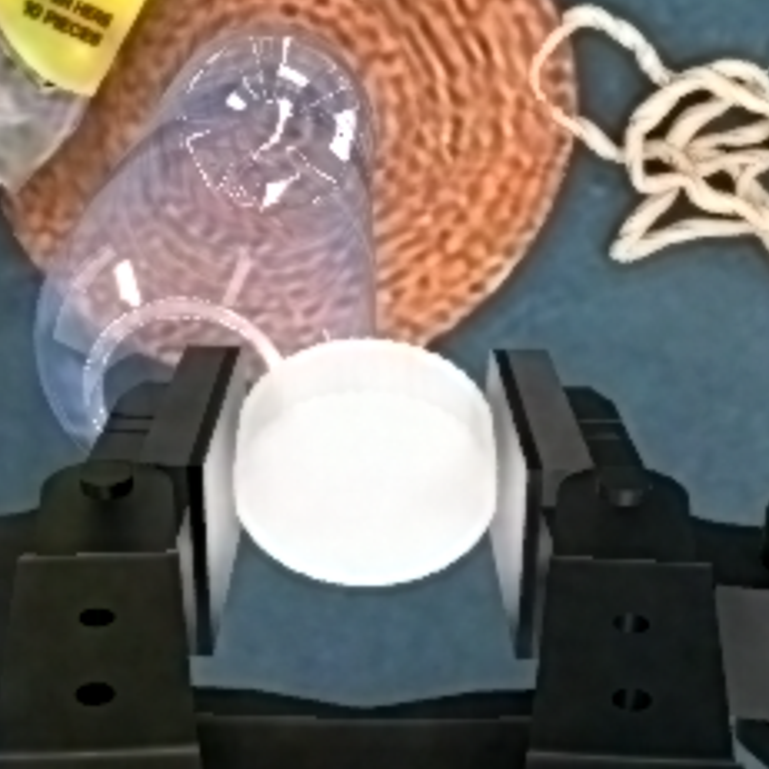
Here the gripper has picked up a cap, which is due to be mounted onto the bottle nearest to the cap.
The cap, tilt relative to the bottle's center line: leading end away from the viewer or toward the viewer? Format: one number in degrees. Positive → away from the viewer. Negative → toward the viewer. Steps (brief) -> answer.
Leading end at (366, 439)
10 mm back along its center line: (365, 495)
If it were straight, that would be at (366, 481)
The difference has a component of 15.7 px away from the viewer
At about 7.38 px/mm, that's 15.7 / 7.38 = 2.1 mm
Its back end leans asin(2.1 / 10) = 12° that way, so its leading end points toward the viewer
=> -12
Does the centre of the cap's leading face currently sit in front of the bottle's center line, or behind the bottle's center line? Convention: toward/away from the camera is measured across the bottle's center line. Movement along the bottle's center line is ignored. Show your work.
Leading end at (366, 439), bottle at (187, 398)
Gap along the axis ≈ 24.4 mm
Pushed straight on, it lands at (365, 355)
Its miss has a component of 69.2 px toward the viewer
Scale that way ≈ 6.34 px/mm
Offset = 69.2 / 6.34 = 10.9 mm
=> In front
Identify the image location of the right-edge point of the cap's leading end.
(492, 454)
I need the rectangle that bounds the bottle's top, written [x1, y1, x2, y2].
[81, 299, 294, 490]
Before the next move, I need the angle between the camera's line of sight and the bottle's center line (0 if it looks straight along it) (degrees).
28 degrees
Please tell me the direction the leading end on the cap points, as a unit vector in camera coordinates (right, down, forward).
[-0.03, -0.45, 0.89]
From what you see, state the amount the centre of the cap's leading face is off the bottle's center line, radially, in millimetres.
26.4 mm
